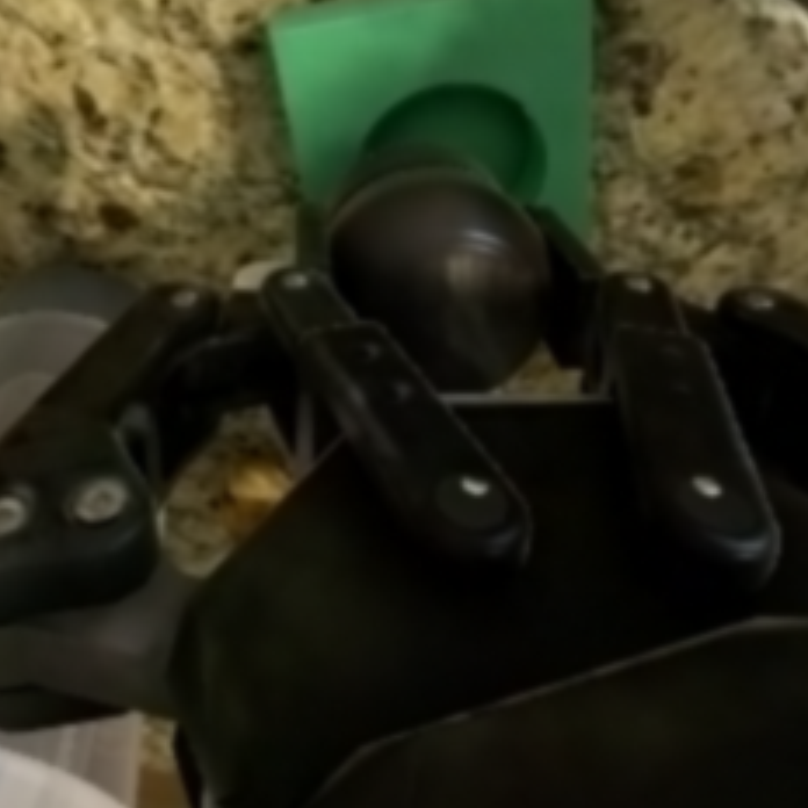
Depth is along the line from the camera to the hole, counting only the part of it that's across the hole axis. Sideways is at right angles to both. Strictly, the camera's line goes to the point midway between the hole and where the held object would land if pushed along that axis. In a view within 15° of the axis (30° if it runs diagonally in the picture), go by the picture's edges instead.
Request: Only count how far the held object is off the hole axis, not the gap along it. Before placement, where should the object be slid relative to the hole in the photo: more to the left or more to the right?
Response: It should be slid more to the right.

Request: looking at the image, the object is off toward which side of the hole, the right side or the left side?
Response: the left side
